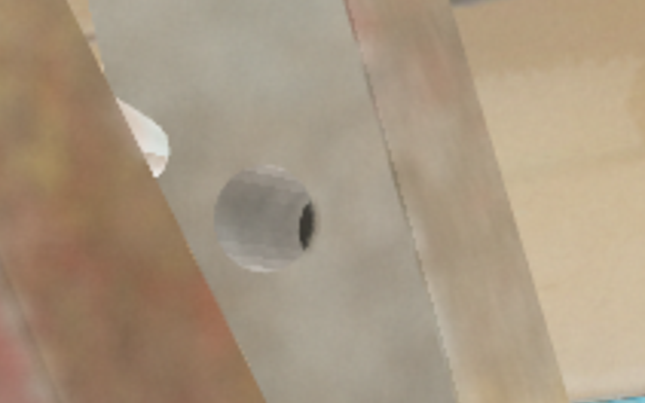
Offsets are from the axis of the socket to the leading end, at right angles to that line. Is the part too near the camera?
No
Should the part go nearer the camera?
Yes
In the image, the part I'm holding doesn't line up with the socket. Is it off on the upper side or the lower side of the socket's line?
upper
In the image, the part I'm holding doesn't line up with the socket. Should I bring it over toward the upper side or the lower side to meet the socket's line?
lower
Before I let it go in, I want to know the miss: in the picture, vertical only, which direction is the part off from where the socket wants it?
Up
